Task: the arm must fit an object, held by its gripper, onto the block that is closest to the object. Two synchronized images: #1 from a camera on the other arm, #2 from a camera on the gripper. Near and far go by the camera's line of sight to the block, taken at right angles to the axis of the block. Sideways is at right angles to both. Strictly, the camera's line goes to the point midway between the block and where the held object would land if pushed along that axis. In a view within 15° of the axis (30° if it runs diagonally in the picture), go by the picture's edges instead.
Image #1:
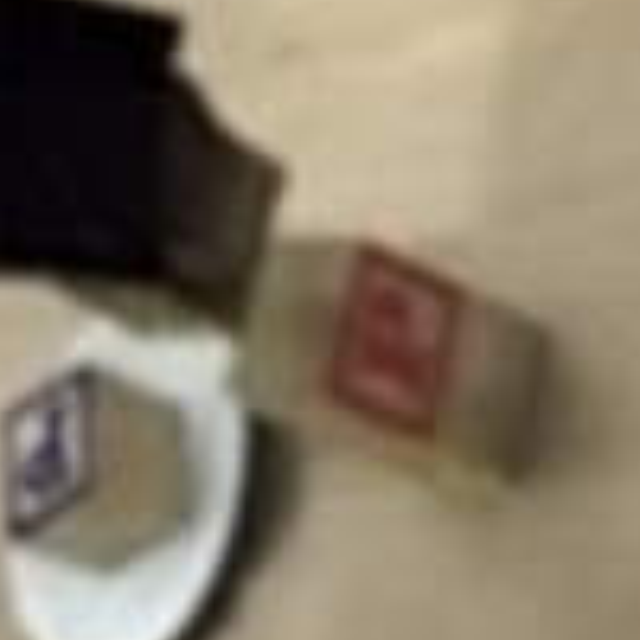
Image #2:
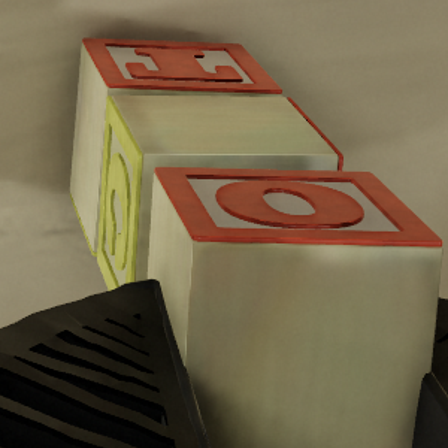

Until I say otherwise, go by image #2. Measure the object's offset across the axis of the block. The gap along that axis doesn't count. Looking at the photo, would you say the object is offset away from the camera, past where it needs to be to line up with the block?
No
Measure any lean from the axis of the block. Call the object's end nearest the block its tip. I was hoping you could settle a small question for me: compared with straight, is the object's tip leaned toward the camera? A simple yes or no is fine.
No
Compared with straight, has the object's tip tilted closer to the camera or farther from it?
Farther from the camera.
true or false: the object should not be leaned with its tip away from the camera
true
